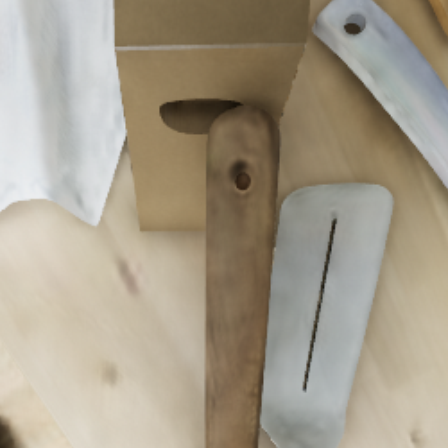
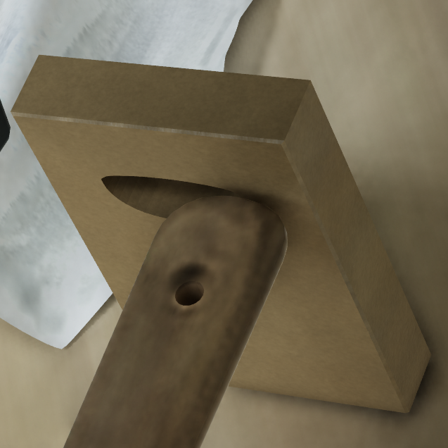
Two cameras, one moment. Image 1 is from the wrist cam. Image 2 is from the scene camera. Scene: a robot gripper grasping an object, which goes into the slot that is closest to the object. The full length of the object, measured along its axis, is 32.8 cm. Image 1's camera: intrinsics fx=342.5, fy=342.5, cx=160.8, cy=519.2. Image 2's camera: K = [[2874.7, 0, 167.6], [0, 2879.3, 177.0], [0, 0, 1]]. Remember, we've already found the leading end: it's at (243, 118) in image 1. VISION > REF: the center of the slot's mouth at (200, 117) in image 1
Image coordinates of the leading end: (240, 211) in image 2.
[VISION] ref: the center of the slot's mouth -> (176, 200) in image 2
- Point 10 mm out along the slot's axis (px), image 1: (199, 148)
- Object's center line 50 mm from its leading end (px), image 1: (237, 264)
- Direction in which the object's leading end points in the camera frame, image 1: [0.00, -0.98, -0.18]
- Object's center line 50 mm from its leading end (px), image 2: (149, 417)
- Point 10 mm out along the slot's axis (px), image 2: (158, 239)
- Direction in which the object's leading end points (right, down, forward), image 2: [0.36, -0.78, 0.52]
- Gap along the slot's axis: 2.2 mm
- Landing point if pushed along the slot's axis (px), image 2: (244, 202)
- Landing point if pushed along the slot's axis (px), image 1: (243, 111)
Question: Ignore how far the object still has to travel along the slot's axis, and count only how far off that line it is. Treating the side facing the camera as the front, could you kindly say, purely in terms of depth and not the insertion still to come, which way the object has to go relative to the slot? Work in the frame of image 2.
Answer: Toward the back
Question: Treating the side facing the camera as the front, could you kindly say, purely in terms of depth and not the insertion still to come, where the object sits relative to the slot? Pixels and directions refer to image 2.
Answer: In front of it
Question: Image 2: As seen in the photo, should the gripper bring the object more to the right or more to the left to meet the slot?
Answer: It should bring it more to the left.
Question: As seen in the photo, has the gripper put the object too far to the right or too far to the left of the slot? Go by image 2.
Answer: It has put it too far to the right.
